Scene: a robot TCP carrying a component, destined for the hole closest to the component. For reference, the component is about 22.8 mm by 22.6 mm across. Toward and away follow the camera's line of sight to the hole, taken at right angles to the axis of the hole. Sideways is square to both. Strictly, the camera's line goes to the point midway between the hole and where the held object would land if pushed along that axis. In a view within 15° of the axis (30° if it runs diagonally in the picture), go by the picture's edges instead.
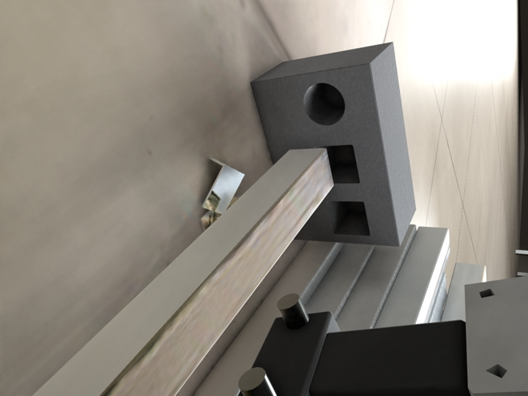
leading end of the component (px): [311, 167]
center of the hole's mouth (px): [336, 165]
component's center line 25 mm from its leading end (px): [292, 189]
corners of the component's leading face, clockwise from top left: [288, 149], [326, 147], [334, 186], [297, 186]
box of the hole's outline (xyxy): [313, 144, 360, 183]
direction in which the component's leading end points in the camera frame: [0.47, -0.48, 0.74]
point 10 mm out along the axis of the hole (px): [330, 172]
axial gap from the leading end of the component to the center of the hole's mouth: 28.1 mm
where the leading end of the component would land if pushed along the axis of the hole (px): [329, 146]
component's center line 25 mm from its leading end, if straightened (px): [291, 189]
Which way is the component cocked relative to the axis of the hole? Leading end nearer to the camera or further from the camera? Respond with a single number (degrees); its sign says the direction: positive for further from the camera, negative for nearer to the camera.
1
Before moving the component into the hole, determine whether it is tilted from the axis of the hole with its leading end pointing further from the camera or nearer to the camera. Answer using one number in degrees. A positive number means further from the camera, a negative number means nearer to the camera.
1
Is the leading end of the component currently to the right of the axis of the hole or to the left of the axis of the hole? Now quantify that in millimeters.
10.2 mm left
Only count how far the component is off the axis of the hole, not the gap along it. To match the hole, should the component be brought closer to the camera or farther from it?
Farther
